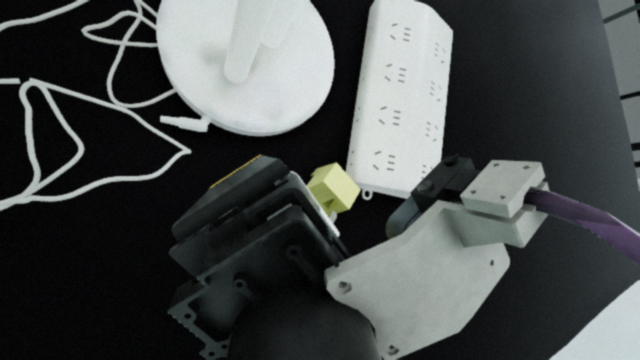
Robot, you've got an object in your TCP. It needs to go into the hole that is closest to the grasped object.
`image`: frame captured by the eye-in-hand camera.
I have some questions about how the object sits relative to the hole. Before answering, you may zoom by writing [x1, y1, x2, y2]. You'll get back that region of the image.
[290, 140, 390, 240]
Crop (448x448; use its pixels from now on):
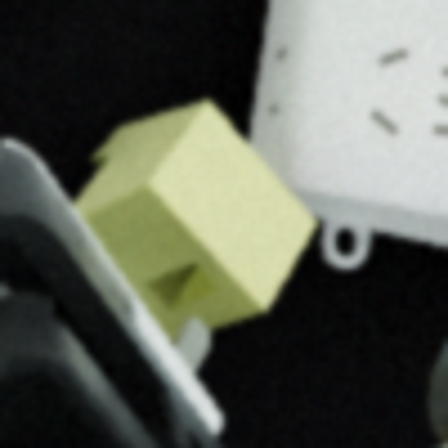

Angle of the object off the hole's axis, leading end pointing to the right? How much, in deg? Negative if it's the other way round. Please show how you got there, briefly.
Leading end at [174, 330]
10 mm back along its center line: [152, 369]
If it were straight, that would be at [149, 370]
The difference has a component of 2.1 px to the right
At about 5.66 px/mm, that's 2.1 / 5.66 = 0.4 mm
Its rear end leans asin(0.4 / 10) = 2° that way, so its leading end points to the left
Answer: -2

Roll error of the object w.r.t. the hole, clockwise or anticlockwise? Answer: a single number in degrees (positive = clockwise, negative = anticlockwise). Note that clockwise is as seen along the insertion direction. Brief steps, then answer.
Across its leading end, its midline runs from [165, 318] to [183, 343]
Matched to the hole, that would run from [163, 319] to [185, 342]
So it's rolled about 12° clockwise
Answer: +12
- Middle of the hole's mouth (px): [182, 286]
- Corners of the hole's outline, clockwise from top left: [145, 282], [194, 262], [220, 290], [170, 309]
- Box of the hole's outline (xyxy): [145, 262, 220, 309]
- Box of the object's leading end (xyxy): [136, 312, 213, 347]
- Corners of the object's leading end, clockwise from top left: [136, 323], [195, 312], [213, 338], [154, 347]
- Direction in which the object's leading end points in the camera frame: [0.41, -0.61, 0.68]
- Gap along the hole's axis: 9.3 mm
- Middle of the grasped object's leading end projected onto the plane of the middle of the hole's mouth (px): [196, 295]
